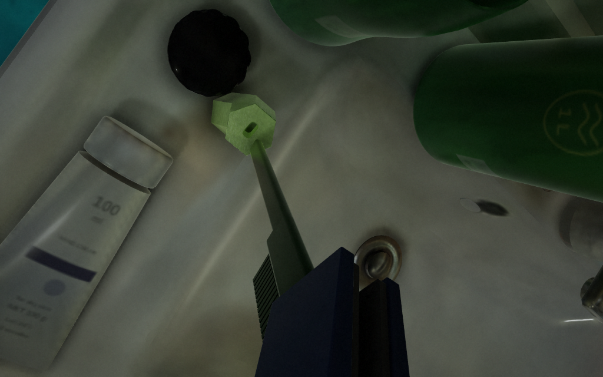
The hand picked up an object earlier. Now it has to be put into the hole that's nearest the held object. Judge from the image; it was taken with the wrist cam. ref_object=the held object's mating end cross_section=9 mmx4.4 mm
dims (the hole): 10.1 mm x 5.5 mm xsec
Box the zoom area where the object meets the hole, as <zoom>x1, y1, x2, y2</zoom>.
<zoom>200, 100, 300, 200</zoom>
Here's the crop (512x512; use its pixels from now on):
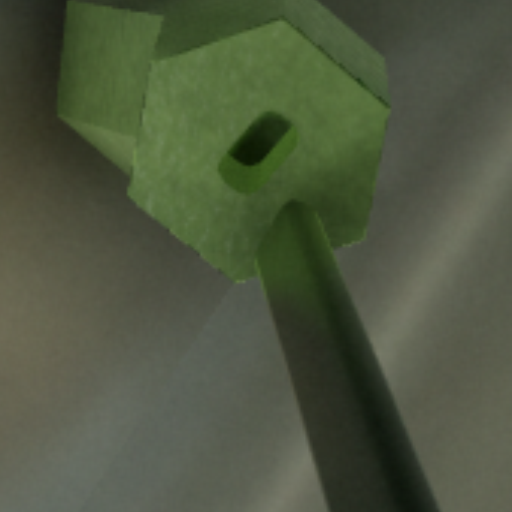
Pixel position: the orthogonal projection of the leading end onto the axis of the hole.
(257, 159)
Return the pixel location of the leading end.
(285, 235)
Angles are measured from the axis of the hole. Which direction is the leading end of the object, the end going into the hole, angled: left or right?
left
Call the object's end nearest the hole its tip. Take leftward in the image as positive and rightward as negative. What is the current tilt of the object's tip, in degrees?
5°
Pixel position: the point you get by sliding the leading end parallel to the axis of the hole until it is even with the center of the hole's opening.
(285, 228)
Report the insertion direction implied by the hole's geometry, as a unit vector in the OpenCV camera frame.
[-0.07, -0.33, 0.94]
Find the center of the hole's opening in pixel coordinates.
(258, 153)
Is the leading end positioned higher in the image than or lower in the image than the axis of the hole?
Lower
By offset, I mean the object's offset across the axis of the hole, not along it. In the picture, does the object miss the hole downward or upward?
It misses downward in the picture.
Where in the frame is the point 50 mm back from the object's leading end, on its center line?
(326, 354)
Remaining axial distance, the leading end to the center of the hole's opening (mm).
Hard to tell when looking along the axis: roughly 0 to 23 mm. A side view would help.
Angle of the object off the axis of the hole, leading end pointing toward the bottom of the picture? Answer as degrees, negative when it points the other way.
1
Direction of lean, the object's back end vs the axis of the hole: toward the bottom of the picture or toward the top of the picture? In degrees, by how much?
Up, 1°
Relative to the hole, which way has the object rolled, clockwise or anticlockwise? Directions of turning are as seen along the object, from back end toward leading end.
Anticlockwise
